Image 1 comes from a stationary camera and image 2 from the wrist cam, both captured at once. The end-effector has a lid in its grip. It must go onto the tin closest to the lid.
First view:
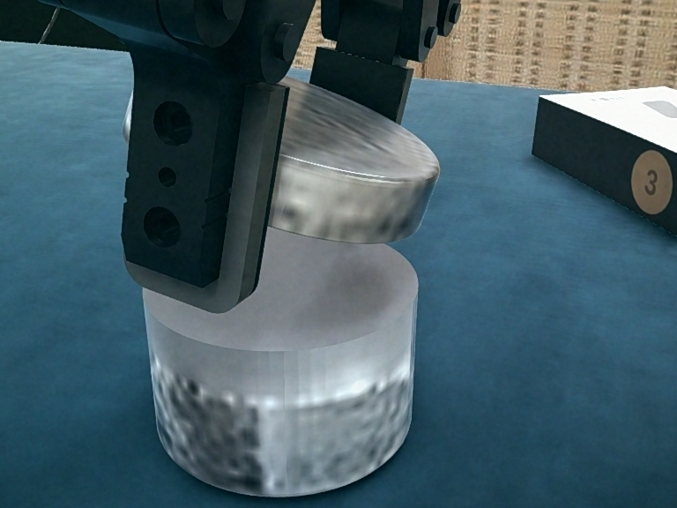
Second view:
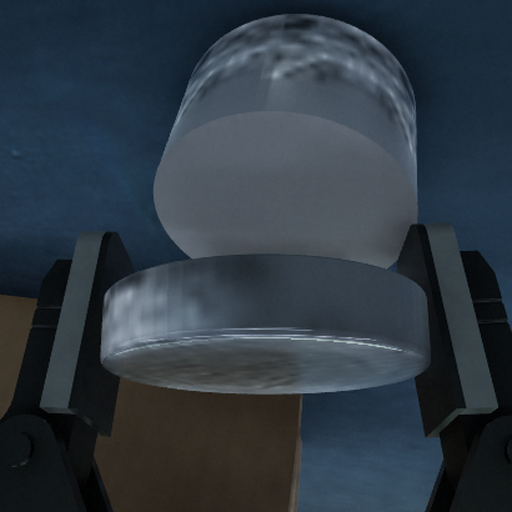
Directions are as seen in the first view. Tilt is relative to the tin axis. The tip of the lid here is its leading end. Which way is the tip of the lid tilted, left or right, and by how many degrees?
Left, 19 degrees
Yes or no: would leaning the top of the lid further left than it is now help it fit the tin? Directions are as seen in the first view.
yes
